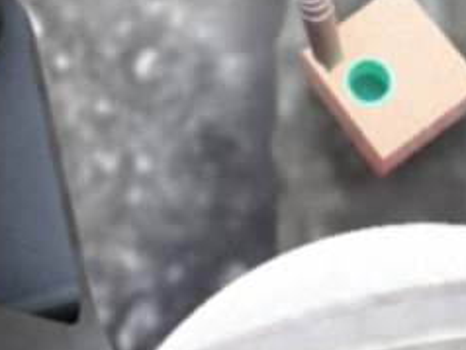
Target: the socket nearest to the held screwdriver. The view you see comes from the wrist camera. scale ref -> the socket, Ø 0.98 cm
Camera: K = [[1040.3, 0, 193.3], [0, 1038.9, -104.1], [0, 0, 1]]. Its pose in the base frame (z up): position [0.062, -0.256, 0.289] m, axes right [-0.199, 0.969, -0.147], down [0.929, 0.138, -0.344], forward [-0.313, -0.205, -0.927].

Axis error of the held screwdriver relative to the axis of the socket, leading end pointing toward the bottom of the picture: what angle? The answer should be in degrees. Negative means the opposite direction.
4.2

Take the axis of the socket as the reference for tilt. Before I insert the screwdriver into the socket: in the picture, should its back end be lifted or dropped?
Dropped

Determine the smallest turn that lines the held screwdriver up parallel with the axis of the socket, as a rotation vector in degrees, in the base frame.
[-3, 4, 0]

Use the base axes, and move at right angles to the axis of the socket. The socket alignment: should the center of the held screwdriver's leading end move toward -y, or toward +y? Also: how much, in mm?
+y, 8.1 mm

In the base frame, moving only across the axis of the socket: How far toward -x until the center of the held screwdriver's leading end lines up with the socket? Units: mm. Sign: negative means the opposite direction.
1.9

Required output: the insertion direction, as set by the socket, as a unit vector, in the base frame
[0.00, 0.00, -1.00]

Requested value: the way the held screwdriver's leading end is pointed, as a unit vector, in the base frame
[0.06, 0.05, -1.00]
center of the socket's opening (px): (369, 80)
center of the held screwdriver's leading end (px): (331, 67)
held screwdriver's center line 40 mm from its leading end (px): (317, 11)
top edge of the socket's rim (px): (367, 59)
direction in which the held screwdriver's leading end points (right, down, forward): [0.18, 0.41, 0.89]
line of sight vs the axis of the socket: 10.2°

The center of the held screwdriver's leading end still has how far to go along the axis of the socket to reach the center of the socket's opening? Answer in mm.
Hard to tell when looking along the axis: probably 3 to 29 mm. A side view would settle it.
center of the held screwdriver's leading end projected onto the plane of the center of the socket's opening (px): (333, 82)
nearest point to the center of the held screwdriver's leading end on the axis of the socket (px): (369, 65)
